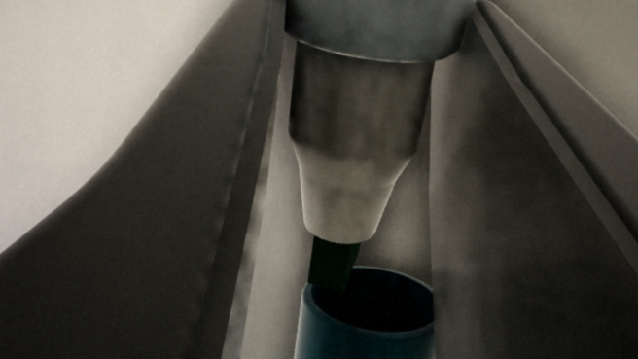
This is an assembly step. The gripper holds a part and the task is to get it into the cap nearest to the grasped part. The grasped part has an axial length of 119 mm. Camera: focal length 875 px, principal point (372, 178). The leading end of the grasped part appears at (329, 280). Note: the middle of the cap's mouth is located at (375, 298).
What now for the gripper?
Swing the part's rear end 3 degrees away from the viewer, pivoting on its leading end. Shift the part 4.5 mm to the right and 2.0 mm away from the viewer. Then slide it straight in.

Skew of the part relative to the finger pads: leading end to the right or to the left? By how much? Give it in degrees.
1 degree left

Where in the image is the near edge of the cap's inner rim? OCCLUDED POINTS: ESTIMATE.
(372, 331)

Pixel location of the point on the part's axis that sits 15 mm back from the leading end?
(352, 129)

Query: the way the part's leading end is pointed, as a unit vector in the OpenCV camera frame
[-0.15, 0.91, 0.39]

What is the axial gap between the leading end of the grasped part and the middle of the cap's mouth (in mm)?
2.1

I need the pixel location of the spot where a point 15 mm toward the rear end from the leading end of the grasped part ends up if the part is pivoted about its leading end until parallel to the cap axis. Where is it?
(351, 127)

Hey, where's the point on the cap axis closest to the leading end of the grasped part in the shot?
(378, 278)

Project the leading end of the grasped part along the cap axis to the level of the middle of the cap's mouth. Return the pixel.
(327, 300)

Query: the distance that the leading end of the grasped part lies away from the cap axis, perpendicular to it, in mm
4.9
